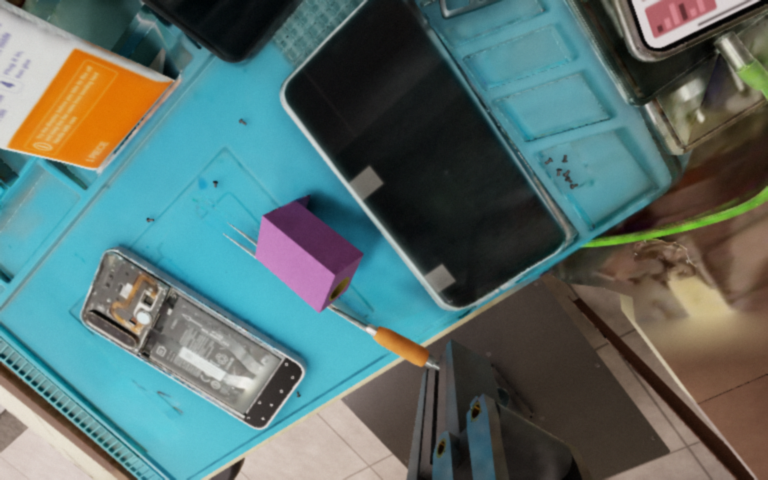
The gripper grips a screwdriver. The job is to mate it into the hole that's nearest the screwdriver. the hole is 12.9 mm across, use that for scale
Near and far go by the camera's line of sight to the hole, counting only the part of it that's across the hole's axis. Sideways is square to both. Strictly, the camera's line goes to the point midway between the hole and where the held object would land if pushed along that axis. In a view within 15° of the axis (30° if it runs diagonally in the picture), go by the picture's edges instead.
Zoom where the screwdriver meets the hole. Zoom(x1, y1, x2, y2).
zoom(280, 260, 390, 370)
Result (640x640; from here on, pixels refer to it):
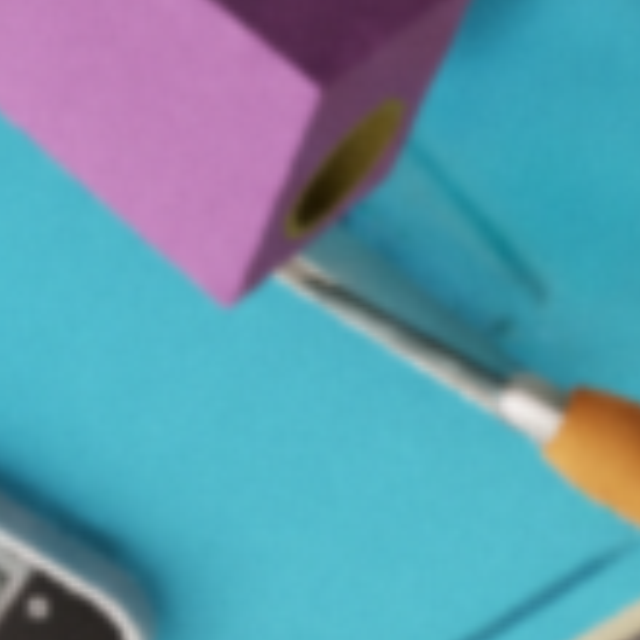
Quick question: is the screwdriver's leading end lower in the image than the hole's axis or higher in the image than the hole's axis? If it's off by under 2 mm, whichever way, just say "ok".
Lower
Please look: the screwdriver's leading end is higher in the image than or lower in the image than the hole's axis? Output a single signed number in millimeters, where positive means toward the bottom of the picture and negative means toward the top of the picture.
9.5
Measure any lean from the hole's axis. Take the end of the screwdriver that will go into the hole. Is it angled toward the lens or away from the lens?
Toward the lens
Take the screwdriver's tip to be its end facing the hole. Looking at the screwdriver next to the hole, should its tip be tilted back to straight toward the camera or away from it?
Its tip should be tilted back away from the camera.
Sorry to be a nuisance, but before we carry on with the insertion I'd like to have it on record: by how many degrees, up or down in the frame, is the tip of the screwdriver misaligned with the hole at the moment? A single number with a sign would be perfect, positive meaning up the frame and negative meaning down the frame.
-11°
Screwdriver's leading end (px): (301, 279)
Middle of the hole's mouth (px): (345, 168)
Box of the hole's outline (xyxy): [294, 109, 395, 227]
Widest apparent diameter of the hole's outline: 152 px
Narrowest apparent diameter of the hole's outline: 36 px
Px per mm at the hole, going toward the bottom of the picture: 11.7
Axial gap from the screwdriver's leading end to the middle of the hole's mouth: 3.3 mm
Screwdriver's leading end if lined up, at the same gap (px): (374, 191)
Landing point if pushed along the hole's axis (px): (273, 255)
